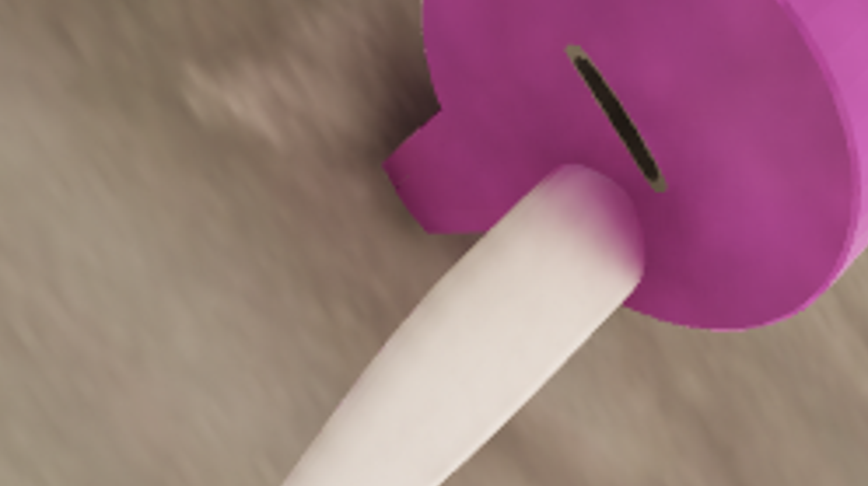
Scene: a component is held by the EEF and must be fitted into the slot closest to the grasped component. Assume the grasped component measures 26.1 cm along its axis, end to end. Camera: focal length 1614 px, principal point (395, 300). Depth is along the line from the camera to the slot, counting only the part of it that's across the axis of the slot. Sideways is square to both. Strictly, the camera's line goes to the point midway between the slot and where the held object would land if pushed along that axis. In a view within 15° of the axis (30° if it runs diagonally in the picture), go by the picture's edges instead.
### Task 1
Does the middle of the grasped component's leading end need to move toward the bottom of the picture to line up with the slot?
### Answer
no
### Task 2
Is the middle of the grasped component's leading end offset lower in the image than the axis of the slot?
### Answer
yes
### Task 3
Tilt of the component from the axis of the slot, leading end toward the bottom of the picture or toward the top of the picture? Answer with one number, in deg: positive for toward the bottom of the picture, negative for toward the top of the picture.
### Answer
-4
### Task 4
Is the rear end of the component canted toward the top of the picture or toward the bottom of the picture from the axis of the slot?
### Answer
down
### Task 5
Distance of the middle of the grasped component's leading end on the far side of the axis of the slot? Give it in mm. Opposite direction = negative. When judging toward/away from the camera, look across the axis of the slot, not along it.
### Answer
0
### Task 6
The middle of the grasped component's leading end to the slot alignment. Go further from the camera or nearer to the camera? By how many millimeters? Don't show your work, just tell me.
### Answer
0 mm
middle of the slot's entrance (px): (619, 118)
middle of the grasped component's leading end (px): (624, 196)
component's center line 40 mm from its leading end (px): (417, 420)
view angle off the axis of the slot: 50°
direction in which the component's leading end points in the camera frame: [0.60, -0.61, 0.52]
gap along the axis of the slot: 7 mm
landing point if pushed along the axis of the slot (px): (660, 163)
